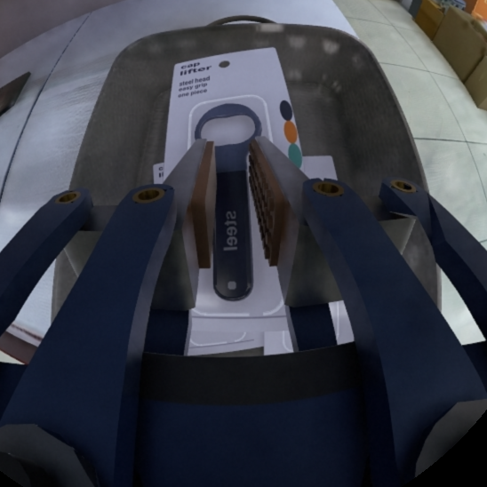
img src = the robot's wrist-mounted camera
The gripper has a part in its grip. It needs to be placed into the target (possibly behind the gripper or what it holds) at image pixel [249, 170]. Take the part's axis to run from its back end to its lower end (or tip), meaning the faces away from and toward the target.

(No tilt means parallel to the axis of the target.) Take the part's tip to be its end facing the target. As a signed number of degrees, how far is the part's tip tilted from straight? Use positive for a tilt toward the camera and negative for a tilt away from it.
-2°
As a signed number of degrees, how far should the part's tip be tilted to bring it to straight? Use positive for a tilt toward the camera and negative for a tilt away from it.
+2°
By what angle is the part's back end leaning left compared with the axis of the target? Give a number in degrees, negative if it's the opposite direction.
6
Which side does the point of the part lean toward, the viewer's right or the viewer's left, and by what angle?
The viewer's right, 6°
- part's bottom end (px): (230, 158)
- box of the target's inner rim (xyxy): [58, 33, 423, 406]
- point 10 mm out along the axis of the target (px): (250, 162)
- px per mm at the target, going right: 1.8
